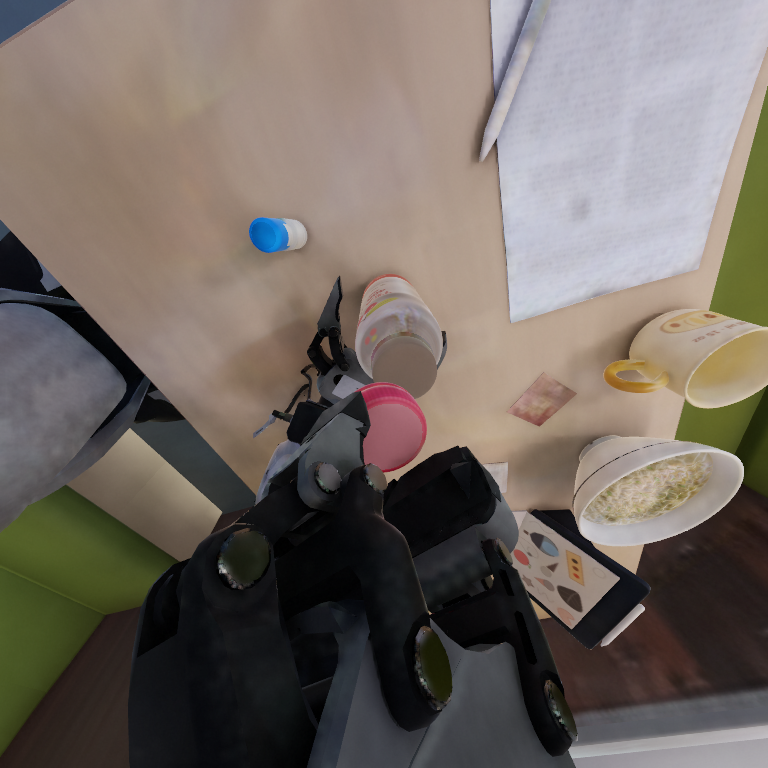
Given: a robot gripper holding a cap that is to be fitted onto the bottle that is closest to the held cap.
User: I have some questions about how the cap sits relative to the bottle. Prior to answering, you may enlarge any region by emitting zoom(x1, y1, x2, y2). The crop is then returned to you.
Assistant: zoom(250, 300, 460, 510)
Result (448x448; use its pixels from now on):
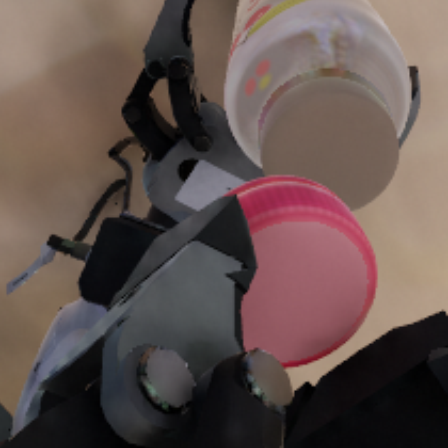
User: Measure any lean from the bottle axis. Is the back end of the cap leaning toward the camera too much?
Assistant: Yes
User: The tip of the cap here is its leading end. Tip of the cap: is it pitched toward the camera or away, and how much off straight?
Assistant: Away, 9°
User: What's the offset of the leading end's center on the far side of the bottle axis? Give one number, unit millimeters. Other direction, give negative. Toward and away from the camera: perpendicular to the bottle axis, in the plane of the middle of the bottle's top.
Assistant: 11
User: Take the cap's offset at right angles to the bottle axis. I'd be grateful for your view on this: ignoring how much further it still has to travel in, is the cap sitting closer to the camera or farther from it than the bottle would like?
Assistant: farther
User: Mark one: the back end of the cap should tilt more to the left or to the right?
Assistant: left
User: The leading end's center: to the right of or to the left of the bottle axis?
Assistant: left
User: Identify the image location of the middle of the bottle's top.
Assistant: (330, 158)
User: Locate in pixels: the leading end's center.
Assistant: (275, 256)
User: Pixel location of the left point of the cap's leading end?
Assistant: (189, 274)
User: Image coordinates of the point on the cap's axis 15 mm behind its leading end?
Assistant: (289, 288)
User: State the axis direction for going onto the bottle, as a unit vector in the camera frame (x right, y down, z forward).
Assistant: [-0.03, -0.50, 0.86]
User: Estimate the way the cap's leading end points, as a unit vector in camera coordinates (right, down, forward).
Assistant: [-0.22, -0.33, 0.92]
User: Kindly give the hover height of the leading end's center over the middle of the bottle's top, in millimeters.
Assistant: 26 mm
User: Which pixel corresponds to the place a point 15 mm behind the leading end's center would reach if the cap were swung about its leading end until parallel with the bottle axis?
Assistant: (276, 299)
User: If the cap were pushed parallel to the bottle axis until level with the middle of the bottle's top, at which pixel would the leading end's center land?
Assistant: (274, 198)
